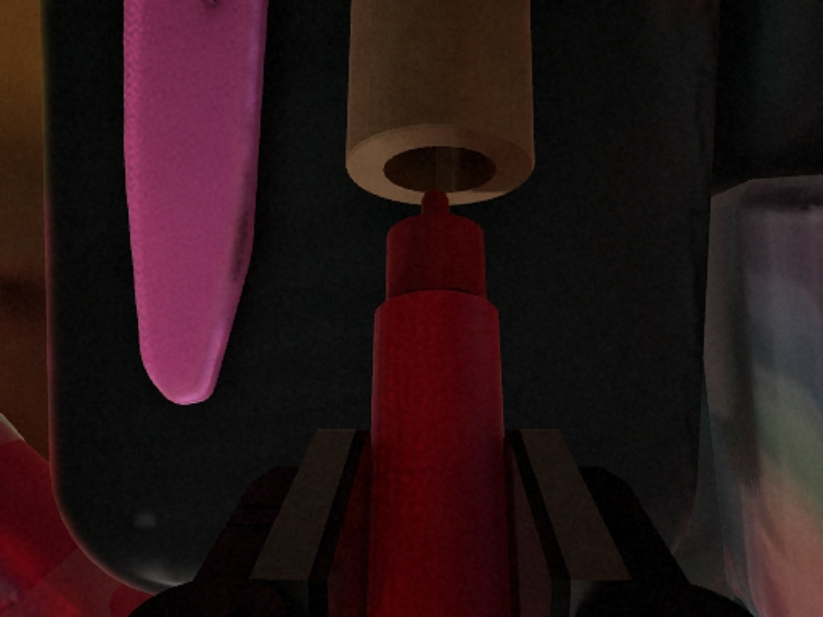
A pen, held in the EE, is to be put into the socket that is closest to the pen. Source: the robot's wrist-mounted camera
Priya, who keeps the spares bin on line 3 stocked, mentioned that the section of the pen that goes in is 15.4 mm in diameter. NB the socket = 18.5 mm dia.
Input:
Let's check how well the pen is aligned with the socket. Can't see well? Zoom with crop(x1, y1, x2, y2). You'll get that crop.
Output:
crop(160, 90, 610, 540)
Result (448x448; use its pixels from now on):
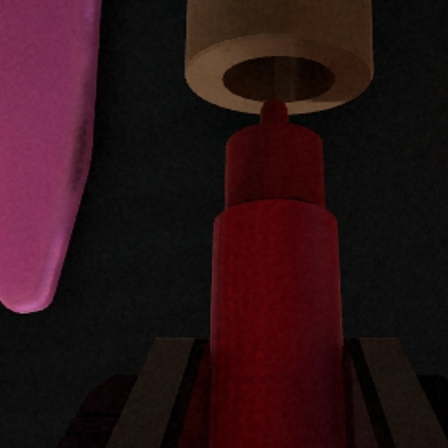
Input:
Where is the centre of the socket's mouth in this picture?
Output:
(278, 81)
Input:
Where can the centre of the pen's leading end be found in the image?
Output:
(273, 100)
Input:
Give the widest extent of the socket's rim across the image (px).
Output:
113 px
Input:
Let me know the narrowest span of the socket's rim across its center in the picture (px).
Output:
47 px
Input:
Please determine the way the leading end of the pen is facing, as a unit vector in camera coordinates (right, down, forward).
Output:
[0.01, -0.91, 0.42]
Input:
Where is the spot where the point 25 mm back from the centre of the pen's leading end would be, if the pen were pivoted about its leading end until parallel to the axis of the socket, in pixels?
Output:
(273, 251)
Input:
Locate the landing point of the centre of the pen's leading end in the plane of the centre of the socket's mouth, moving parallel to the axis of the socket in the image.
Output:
(274, 84)
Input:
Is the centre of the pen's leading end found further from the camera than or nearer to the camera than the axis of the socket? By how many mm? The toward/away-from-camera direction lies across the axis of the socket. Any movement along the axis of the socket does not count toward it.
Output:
further, 1 mm
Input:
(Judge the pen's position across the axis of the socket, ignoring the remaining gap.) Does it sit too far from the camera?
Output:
Yes.
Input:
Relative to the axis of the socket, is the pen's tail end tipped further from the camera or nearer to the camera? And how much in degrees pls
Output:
nearer, 11°
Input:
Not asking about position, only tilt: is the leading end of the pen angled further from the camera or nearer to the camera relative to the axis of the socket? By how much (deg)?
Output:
further, 11°
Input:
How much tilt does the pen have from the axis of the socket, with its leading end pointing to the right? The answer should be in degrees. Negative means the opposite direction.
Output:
-1
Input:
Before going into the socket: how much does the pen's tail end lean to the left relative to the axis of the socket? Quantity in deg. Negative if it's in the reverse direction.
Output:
-1
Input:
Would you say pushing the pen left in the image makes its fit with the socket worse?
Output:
Yes
